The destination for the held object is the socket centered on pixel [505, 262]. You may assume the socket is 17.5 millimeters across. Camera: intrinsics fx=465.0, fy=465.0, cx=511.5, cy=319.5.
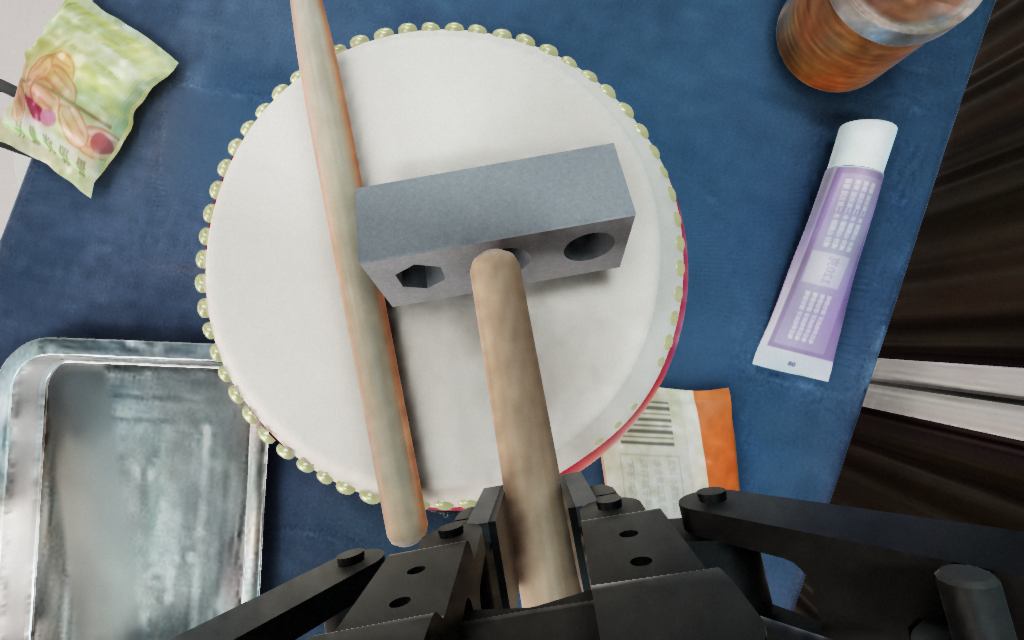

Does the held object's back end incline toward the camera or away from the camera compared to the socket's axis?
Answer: away
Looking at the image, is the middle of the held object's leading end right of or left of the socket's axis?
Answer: left
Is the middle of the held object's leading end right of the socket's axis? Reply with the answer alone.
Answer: no
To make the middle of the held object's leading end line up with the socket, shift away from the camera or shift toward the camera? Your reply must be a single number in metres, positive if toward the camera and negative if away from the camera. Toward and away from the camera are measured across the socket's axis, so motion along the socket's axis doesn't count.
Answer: -0.0118
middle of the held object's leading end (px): (492, 254)
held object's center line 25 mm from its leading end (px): (505, 330)
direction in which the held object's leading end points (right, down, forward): [-0.17, -0.94, 0.29]
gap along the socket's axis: 0.0031 m
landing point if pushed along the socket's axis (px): (491, 245)
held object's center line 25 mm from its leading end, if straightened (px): (504, 327)
